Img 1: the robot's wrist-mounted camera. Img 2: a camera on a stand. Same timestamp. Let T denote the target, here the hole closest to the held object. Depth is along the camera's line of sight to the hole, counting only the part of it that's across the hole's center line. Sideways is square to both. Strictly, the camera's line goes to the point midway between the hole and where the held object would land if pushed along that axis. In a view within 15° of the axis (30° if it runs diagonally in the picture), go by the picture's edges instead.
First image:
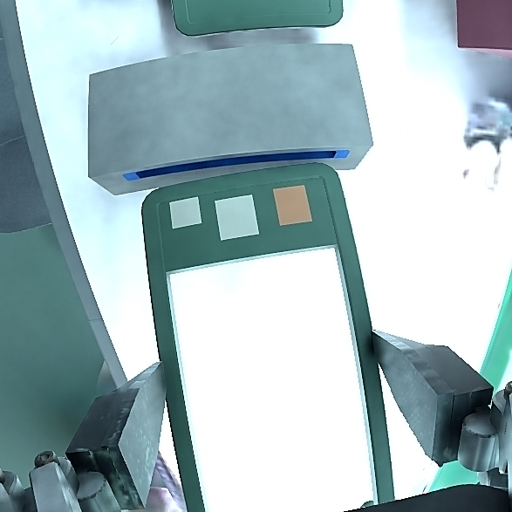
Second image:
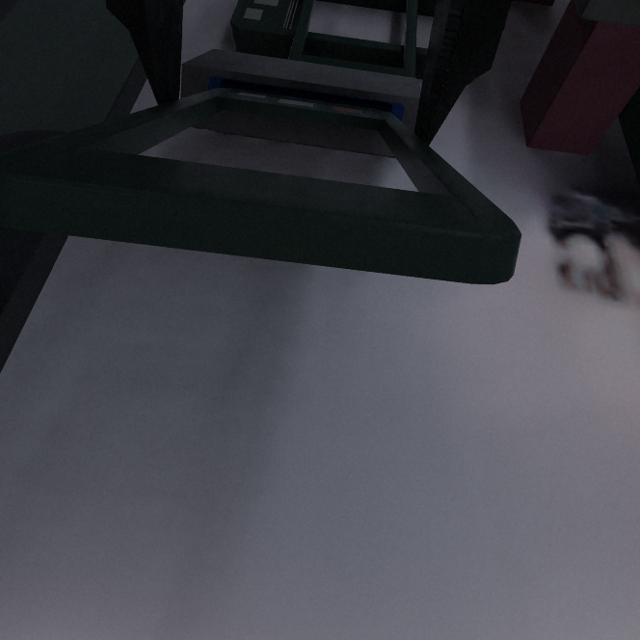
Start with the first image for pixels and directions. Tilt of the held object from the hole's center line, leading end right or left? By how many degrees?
left, 4°
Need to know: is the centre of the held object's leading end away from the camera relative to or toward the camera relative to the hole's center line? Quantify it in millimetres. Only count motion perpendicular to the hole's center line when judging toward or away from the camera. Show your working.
The first image: leading end at (237, 175), hole at (235, 161)
The second image: leading end at (304, 107), hole at (305, 99)
Let g be the gap along the axis, d the offset away from the first image's camera, and s the offset to the right in the first image
s ≈ 0.3 mm
In the first image it looks 5.9 mm out along the axis: 0.94 g + 0.35 d = 5.9
In the second image it looks 3.2 mm out along the axis: 0.26 g + 0.91 d - 0.32 s = 3.2
Solving: g = 5.5 mm, d = 2.0 mm
So: away, 2.0 mm
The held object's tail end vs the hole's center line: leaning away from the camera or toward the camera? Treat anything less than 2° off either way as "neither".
toward
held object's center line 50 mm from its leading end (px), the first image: (258, 299)
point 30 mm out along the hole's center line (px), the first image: (242, 235)
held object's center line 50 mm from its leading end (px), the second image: (298, 121)
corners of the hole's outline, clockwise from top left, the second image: (220, 78), (392, 103), (390, 120), (219, 95)
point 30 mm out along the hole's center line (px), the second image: (296, 117)
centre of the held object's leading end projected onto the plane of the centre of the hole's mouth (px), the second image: (305, 104)
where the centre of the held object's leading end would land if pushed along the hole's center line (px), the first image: (236, 162)
